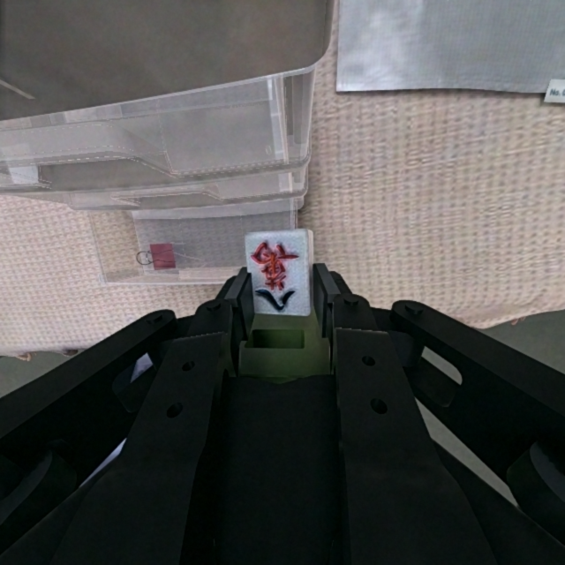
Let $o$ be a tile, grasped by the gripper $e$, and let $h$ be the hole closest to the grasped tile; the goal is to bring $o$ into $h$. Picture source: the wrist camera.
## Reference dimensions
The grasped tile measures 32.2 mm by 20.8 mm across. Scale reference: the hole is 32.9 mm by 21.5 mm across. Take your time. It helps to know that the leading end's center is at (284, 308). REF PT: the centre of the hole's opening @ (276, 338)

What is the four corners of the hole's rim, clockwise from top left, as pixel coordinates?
(252, 329), (303, 329), (304, 348), (243, 347)
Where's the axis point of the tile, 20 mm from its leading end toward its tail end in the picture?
(282, 273)
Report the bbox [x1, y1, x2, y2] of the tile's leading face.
[250, 302, 314, 317]
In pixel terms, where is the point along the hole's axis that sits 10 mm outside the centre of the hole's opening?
(275, 322)
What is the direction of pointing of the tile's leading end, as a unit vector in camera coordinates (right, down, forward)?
[0.05, 0.98, 0.20]
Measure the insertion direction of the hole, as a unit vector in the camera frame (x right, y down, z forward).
[0.04, 0.97, 0.22]
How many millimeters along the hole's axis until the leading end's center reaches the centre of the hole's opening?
18 mm
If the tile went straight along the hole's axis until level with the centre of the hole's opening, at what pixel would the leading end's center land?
(285, 337)
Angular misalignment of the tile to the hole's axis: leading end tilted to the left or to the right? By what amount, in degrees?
0.7° right
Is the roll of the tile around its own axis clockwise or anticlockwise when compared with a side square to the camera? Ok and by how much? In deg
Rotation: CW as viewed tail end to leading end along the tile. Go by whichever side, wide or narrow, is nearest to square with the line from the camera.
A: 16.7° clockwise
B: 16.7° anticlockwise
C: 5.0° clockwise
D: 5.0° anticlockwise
A
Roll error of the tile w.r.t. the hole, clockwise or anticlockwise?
Clockwise
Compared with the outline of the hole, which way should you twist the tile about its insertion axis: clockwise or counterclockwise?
Twist it counterclockwise.
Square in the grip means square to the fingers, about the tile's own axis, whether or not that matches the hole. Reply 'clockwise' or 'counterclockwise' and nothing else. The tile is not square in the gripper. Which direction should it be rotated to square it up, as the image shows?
counterclockwise
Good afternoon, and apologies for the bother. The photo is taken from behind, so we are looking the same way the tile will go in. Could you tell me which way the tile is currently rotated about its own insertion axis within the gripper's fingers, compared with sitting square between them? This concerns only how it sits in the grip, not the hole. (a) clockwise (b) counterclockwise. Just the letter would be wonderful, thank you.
a
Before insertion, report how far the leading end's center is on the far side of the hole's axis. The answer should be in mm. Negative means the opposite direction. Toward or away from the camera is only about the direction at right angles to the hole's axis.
0
